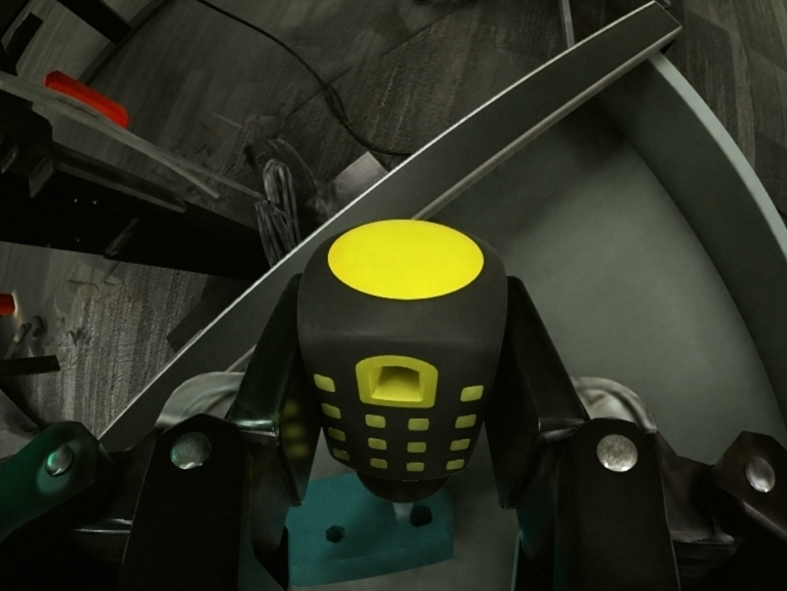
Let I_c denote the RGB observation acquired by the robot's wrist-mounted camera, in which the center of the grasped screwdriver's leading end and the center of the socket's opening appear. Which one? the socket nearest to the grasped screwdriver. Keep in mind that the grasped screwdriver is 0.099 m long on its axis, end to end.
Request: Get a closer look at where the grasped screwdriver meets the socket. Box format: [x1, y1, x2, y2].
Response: [350, 440, 480, 570]
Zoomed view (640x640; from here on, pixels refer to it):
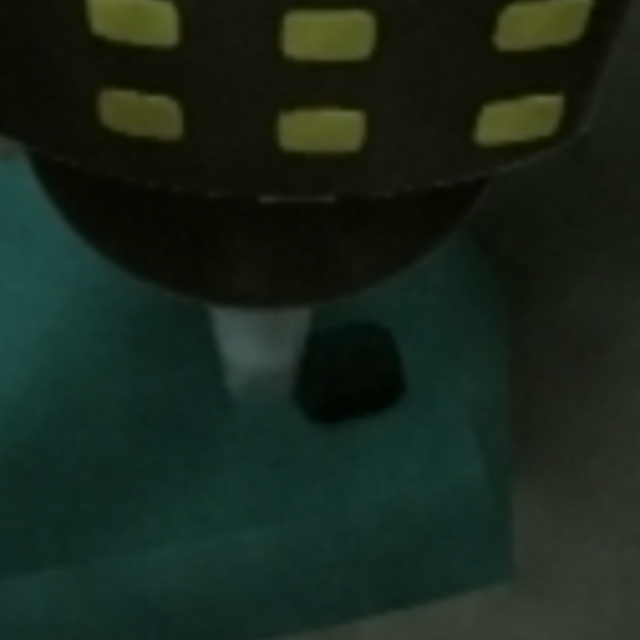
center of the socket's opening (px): x=345, y=372
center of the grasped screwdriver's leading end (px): x=258, y=387
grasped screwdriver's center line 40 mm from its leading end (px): x=262, y=106
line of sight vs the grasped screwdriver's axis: 21°
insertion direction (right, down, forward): [0.19, 0.84, 0.50]
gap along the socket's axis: 6.1 mm
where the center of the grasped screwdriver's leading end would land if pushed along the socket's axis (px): x=274, y=424
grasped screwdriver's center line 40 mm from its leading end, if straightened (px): x=118, y=46
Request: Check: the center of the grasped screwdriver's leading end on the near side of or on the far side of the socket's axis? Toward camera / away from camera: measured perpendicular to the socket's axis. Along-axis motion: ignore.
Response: near side
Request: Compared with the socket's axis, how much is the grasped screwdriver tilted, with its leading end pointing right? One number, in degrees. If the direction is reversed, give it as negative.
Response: -8
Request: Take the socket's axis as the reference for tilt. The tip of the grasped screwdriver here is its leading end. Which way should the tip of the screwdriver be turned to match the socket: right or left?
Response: Right
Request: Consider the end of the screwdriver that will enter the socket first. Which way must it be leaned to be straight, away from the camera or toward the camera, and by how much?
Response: Toward the camera, 9°
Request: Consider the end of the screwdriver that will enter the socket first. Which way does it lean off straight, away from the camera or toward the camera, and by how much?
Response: Away from the camera, 9°
